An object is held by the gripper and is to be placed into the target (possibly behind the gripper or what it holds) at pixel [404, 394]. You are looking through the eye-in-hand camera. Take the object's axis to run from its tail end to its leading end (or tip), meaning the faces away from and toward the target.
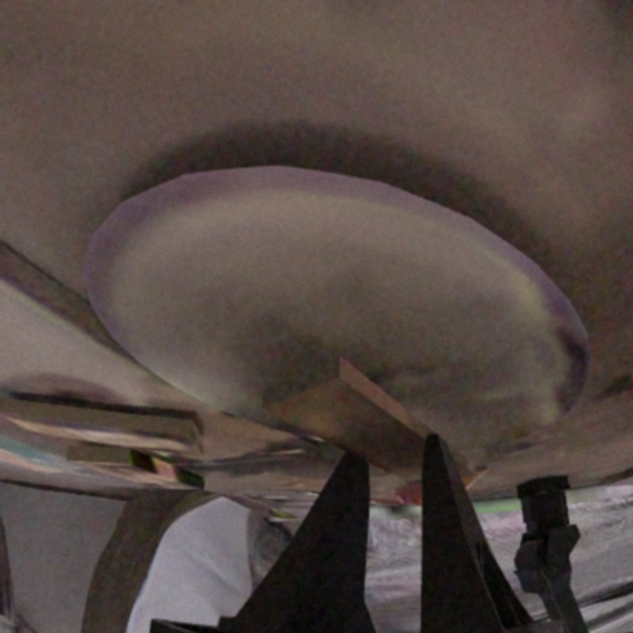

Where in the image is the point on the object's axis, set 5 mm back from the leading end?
[394, 451]
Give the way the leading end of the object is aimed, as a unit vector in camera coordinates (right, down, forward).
[-0.02, -0.89, 0.46]
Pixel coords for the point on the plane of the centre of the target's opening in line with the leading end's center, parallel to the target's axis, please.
[390, 385]
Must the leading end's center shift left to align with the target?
no
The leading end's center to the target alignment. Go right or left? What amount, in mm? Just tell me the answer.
5 mm right
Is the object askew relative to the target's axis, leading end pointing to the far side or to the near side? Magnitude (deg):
3.4° to the far side
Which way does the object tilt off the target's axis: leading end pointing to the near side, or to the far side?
far side
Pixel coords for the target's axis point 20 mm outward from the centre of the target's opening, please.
[408, 442]
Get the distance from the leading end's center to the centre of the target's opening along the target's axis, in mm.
21
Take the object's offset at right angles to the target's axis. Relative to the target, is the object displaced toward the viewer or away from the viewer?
Toward the viewer
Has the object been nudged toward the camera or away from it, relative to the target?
Toward it
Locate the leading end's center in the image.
[394, 438]
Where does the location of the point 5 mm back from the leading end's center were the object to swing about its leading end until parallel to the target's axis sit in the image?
[394, 452]
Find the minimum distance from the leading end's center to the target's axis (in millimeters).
12
